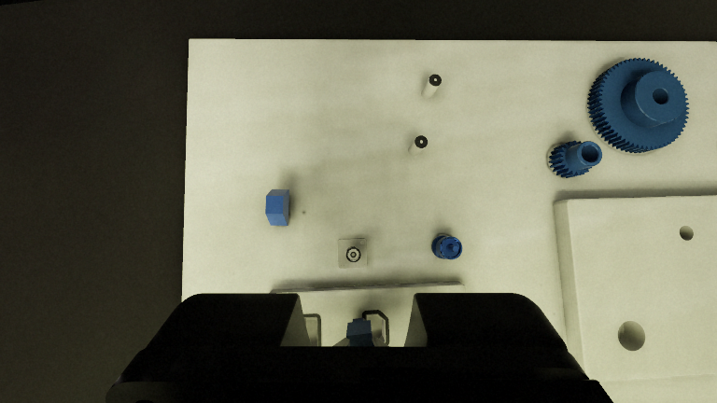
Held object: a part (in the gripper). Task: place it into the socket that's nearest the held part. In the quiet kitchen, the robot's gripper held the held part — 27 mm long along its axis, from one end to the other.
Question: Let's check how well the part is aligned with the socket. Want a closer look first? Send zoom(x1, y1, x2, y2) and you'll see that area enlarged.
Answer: zoom(320, 300, 420, 400)
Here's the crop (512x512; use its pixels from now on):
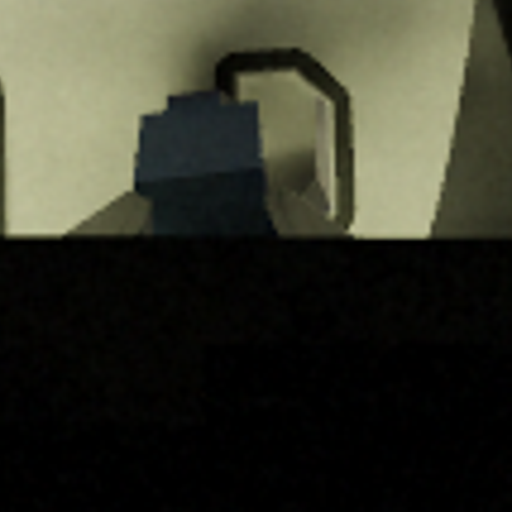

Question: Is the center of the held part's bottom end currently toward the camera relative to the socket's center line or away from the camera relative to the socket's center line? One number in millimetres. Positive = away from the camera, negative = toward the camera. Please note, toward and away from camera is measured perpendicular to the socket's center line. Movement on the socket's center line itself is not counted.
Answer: -3.0

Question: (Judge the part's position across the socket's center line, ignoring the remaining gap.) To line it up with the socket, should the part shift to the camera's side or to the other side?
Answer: the other side

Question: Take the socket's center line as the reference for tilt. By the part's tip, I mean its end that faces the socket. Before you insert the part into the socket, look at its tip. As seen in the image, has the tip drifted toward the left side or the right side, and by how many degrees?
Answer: The right side, 5.5 degrees

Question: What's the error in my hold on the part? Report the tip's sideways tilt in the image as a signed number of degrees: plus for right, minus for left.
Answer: 5.5°

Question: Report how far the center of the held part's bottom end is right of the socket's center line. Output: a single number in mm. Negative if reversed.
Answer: -8.0

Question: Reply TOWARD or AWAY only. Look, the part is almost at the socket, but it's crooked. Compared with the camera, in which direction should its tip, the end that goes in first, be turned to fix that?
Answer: AWAY

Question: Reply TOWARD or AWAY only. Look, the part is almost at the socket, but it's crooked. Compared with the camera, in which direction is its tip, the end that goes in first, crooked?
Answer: TOWARD

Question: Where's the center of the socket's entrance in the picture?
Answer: (285, 160)

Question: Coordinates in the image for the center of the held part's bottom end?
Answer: (211, 165)

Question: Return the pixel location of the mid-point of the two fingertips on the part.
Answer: (203, 228)

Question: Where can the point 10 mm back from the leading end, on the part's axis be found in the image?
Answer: (211, 206)

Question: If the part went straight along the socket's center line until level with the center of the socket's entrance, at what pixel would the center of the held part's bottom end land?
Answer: (209, 156)
